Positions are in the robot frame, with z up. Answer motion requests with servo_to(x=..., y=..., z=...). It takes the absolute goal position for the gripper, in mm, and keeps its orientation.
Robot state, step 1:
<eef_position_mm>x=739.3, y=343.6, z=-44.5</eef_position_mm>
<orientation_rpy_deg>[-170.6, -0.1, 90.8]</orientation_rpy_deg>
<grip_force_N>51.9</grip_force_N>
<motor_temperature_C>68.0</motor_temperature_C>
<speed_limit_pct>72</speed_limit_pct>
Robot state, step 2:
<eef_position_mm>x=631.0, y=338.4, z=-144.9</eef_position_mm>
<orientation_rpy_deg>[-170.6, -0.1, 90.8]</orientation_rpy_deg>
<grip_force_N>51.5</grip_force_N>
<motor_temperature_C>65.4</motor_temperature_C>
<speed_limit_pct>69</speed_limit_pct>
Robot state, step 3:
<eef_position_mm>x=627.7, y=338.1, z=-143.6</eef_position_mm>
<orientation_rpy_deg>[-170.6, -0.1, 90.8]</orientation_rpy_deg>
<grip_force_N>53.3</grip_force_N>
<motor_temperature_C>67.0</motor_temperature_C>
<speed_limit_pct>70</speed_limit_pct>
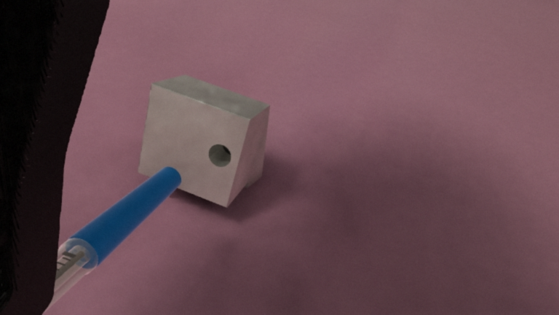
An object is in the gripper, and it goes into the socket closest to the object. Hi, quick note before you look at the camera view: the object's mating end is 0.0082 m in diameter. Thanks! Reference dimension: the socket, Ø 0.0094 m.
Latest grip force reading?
53.3 N
